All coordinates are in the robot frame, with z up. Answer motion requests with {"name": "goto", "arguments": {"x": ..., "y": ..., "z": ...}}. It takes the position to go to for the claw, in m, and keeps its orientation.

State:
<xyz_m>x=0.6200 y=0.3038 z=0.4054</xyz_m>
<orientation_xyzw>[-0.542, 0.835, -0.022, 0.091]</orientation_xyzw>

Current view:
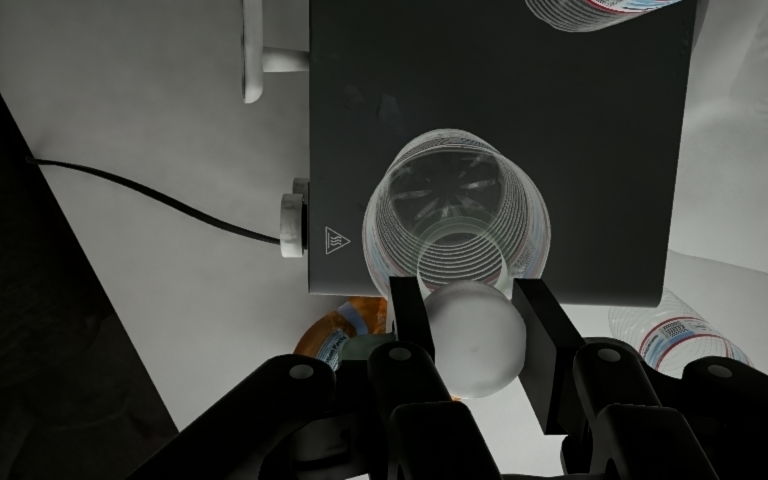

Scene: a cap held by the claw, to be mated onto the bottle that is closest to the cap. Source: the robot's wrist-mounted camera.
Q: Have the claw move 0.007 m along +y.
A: {"name": "goto", "arguments": {"x": 0.6200, "y": 0.3108, "z": 0.4054}}
